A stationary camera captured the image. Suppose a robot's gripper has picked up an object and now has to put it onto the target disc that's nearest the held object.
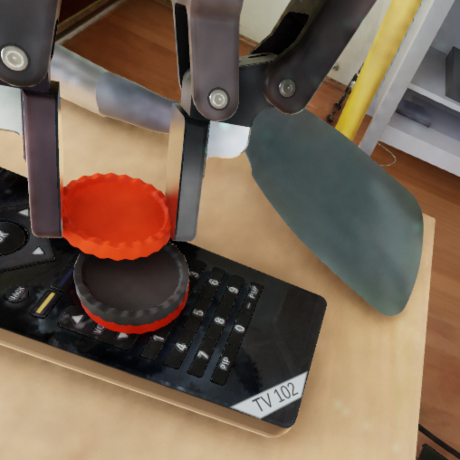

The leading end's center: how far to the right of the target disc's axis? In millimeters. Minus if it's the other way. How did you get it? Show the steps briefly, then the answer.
Leading end at (117, 222), target disc at (134, 270)
Gap along the axis ≈ 4.9 mm
Pushed straight on, it lands at (117, 232)
Its miss has a component of 15.7 px to the left
Scale that way ≈ 3.46 px/mm
Offset = 15.7 / 3.46 = 4.5 mm
Answer: -4.5

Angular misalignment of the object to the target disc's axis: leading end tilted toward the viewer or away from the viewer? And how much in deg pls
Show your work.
If it were straight, the object would be seen about 40° from end-on
It's seen about 45° from end-on
Its tail end leans 45 - 40 = 5° away from the viewer, so its leading end points toward the viewer
Answer: Toward, 5°

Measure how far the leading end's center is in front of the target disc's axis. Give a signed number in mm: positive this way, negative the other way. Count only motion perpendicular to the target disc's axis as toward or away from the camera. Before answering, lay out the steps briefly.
Leading end at (117, 222), target disc at (134, 270)
Gap along the axis ≈ 4.9 mm
Pushed straight on, it lands at (117, 232)
Its miss has a component of 38.1 px away from the viewer
Scale that way ≈ 2.52 px/mm
Offset = 38.1 / 2.52 = 15.1 mm
Answer: -15.1

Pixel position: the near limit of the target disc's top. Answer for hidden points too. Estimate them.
(135, 317)

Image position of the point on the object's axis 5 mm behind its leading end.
(118, 210)

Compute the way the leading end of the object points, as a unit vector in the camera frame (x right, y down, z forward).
[-0.38, 0.62, 0.68]
